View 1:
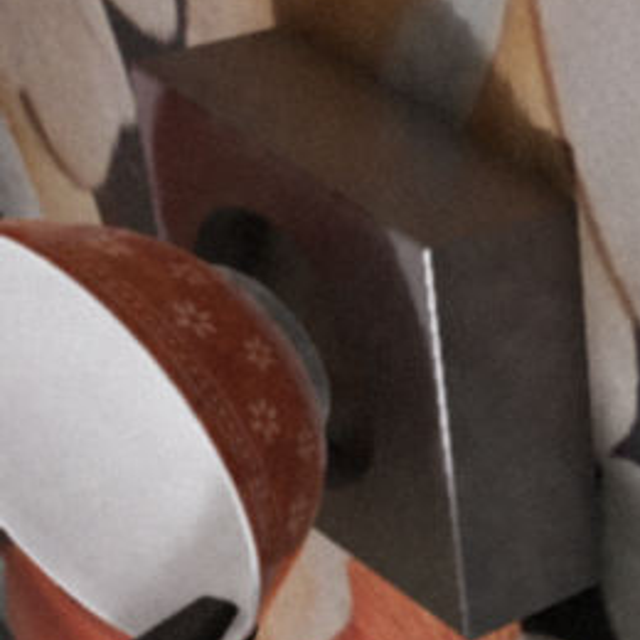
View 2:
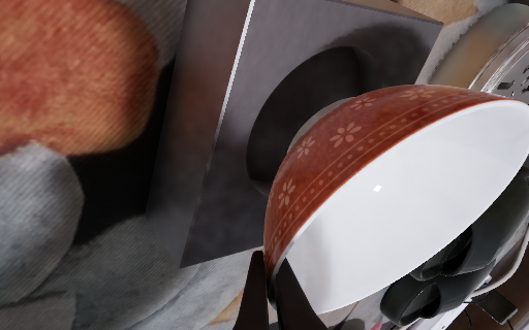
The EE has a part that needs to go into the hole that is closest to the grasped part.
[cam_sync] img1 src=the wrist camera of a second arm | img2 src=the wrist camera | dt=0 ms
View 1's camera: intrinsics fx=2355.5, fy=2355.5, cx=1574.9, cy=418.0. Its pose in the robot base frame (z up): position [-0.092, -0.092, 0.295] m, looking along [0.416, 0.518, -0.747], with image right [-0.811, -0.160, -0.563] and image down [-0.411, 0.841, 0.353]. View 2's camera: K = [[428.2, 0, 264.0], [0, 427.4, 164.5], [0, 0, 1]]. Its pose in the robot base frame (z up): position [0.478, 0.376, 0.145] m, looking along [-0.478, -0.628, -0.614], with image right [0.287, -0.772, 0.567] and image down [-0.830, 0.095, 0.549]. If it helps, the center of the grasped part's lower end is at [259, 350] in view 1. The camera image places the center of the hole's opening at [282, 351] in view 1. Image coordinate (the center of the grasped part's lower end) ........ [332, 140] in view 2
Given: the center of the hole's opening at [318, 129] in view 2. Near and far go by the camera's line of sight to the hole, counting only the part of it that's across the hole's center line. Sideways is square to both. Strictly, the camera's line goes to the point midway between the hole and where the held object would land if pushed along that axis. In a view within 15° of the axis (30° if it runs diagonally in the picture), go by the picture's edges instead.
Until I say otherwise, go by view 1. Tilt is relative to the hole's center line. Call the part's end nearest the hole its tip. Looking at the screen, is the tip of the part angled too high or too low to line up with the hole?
Too high
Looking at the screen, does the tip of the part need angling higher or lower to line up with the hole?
Lower
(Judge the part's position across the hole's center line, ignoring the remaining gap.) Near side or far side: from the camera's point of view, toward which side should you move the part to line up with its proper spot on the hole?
Far side
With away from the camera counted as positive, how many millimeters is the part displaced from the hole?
-3.7 mm
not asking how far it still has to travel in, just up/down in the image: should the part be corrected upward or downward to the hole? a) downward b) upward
a
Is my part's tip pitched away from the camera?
Yes.
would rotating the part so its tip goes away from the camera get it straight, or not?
no
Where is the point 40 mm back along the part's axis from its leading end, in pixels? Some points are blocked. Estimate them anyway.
[107, 431]
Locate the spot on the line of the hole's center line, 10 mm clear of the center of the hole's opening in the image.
[241, 365]
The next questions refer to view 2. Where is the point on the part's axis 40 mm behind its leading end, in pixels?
[390, 209]
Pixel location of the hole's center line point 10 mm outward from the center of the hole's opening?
[334, 141]
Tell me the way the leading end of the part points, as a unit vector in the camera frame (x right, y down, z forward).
[-0.45, -0.68, 0.58]
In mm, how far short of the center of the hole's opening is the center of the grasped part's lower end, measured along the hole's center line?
6.4 mm
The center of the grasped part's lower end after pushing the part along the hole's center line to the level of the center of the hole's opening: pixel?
[322, 132]
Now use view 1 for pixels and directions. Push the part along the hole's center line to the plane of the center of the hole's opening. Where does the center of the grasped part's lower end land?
[285, 341]
